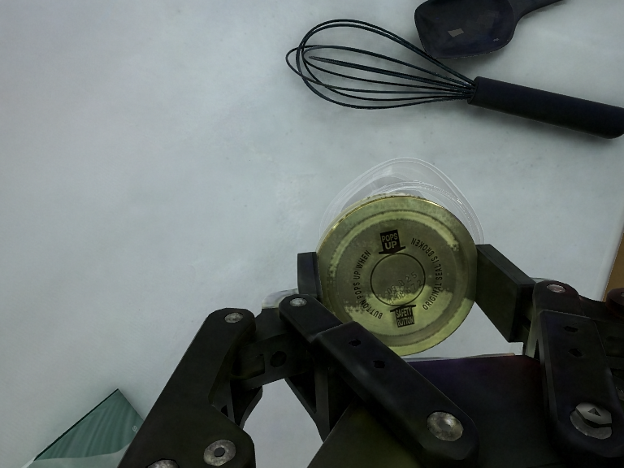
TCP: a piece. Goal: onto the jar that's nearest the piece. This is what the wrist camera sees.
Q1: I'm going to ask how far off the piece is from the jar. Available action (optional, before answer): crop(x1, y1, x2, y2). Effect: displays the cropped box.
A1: crop(240, 90, 580, 430)
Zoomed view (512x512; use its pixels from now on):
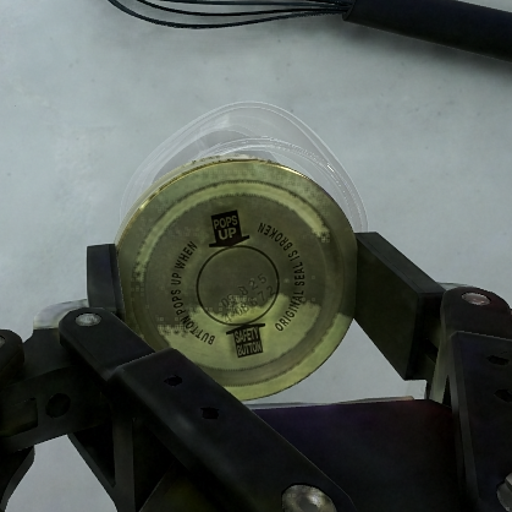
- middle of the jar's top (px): [260, 241]
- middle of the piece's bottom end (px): [227, 274]
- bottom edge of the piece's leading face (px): [222, 385]
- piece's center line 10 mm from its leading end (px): [236, 285]
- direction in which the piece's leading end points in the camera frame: [-0.04, -0.20, 0.98]
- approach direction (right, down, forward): [0.09, -0.10, 0.99]
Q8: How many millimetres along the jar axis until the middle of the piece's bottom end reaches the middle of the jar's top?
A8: Hard to tell when looking along the axis: about 3 to 22 mm. A look from the side would settle it.
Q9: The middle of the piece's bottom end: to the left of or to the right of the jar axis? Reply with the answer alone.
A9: left
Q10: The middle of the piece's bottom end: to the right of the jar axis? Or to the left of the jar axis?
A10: left
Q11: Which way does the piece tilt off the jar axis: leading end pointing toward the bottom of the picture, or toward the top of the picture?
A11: up
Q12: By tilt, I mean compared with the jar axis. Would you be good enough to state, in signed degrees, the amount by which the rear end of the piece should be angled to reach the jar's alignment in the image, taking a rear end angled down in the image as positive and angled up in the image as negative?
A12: -6°
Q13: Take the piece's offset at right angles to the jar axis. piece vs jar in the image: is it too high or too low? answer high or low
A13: low
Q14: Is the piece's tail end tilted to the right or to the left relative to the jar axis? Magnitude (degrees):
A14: 7 degrees right
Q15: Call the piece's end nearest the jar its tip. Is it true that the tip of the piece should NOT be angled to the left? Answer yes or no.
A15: yes
